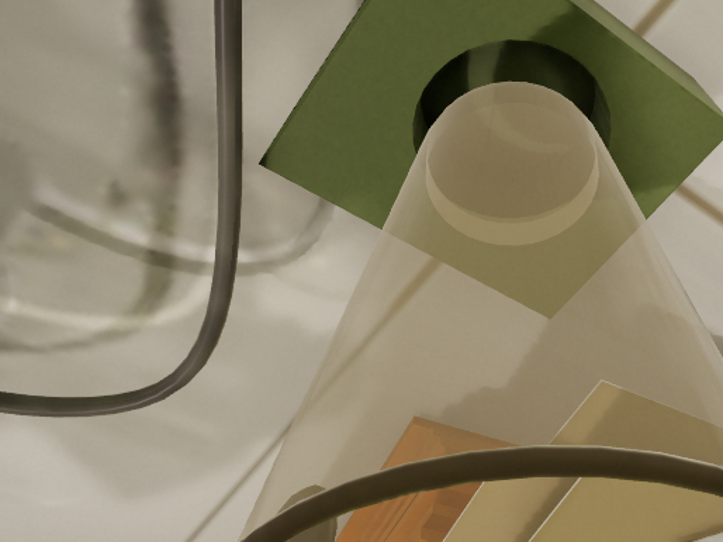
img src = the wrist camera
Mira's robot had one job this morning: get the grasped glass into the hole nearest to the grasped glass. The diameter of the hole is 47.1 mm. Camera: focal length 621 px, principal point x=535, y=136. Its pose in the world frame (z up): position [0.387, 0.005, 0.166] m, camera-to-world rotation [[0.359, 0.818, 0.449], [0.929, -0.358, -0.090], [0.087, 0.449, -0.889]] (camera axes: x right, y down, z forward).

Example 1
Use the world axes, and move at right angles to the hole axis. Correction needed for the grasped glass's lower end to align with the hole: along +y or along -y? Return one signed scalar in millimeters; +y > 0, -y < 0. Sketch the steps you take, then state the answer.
Move right ≈ 0.9 mm, along [0.28, 0.96, 0.00]
Move to the far side ≈ -2.7 mm, along [0.96, -0.28, 0.00]
y: 0.9 × 0.96 + -2.7 × -0.28 = 1.6 mm
Answer: 1.6

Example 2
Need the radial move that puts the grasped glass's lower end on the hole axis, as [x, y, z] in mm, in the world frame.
[-2.4, 1.6, 0.0]

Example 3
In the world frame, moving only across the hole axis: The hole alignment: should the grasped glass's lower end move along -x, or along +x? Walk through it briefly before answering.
Move right ≈ 0.9 mm, along [0.28, 0.96, 0.00]
Move to the far side ≈ -2.7 mm, along [0.96, -0.28, 0.00]
x: 0.9 × 0.28 + -2.7 × 0.96 = -2.3 mm
Answer: -x

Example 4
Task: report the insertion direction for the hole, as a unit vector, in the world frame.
[0.00, 0.00, -1.00]

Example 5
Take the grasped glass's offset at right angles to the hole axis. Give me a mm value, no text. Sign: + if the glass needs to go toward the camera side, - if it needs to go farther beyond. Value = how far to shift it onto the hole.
2.7

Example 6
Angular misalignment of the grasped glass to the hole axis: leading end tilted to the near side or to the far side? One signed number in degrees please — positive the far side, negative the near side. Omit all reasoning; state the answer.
-4

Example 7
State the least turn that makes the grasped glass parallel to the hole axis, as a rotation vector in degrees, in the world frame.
[-3, -3, 0]

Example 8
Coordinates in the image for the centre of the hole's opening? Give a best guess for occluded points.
x=513, y=135

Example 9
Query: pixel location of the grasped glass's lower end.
x=512, y=157

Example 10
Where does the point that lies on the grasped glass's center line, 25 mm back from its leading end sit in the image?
x=514, y=226

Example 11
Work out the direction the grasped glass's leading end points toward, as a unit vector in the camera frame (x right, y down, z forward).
[-0.05, -0.51, 0.86]

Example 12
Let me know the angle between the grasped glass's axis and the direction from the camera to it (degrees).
33

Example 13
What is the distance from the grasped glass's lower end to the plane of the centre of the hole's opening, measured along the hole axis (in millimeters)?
5.7

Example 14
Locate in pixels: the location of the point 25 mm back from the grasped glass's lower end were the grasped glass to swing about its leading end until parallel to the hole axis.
x=518, y=218

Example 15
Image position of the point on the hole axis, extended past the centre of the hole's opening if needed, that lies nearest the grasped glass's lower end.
x=514, y=146

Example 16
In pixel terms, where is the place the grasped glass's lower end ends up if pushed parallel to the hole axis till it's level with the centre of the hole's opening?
x=510, y=145
